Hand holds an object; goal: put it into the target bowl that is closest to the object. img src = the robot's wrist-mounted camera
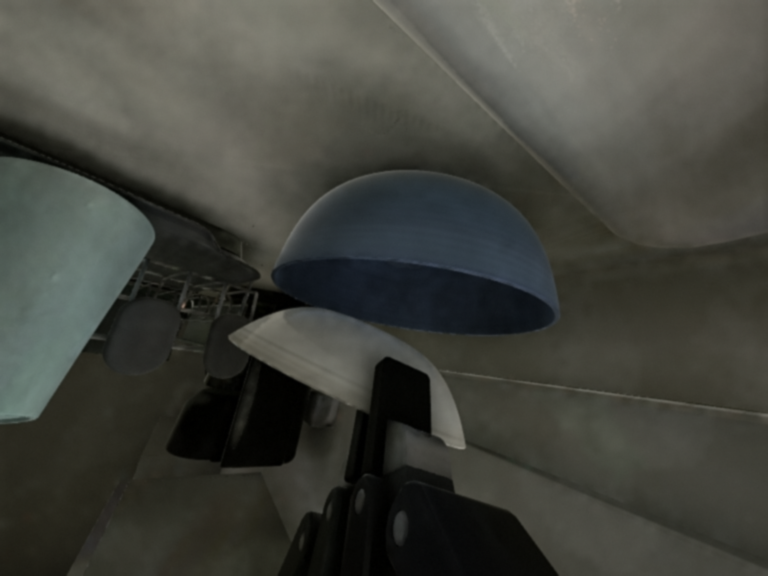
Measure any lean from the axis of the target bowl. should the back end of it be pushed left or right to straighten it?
right
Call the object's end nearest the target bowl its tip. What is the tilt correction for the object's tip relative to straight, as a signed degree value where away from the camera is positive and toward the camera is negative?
-3°
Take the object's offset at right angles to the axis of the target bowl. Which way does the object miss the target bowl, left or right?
left
